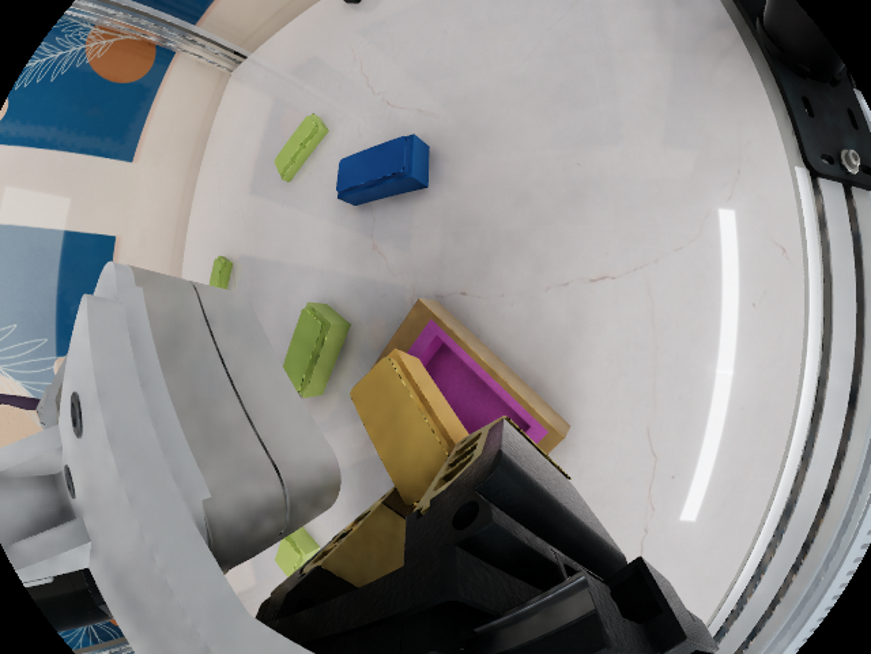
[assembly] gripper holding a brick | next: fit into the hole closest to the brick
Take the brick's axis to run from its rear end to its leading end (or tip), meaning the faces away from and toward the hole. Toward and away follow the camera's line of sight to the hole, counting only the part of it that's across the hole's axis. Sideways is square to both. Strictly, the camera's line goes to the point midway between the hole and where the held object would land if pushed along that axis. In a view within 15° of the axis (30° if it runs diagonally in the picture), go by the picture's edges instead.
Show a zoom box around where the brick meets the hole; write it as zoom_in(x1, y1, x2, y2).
zoom_in(300, 270, 560, 530)
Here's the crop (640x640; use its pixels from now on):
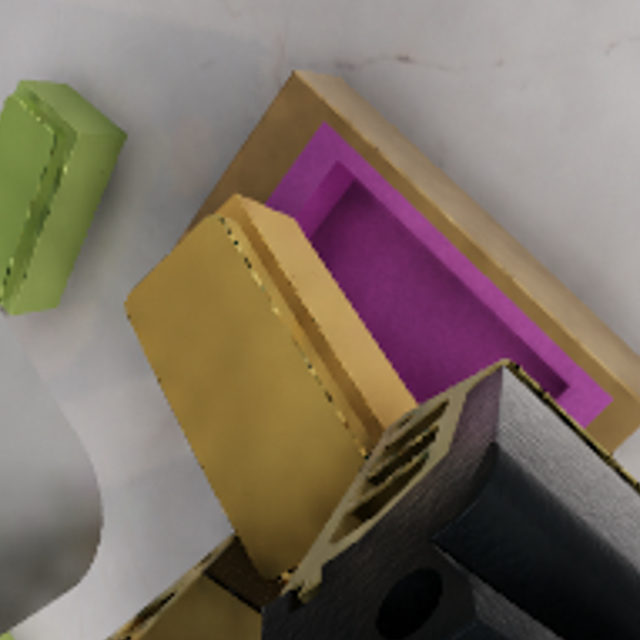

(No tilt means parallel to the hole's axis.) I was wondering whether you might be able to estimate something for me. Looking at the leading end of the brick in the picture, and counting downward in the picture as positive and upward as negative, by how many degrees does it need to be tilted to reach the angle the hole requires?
-16°

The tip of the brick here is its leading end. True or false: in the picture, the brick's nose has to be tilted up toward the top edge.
True

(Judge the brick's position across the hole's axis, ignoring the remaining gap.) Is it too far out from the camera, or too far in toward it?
Too far out from the camera, 7.7 mm.

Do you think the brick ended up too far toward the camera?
No

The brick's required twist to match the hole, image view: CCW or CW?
CCW

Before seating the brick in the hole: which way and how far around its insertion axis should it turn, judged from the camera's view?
counterclockwise 5°

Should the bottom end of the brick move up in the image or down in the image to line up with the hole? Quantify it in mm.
5.8 mm up

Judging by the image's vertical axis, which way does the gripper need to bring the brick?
Up
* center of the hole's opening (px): (398,328)
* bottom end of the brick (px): (315,398)
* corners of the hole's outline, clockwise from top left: (337,159), (570,386), (457,495), (251,275)
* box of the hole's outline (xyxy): [251, 159, 570, 495]
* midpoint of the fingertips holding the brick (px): (360,502)
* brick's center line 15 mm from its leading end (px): (268,393)
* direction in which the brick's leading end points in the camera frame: [0.50, 0.32, 0.81]
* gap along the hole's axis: 26.3 mm
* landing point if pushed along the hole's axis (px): (380,367)
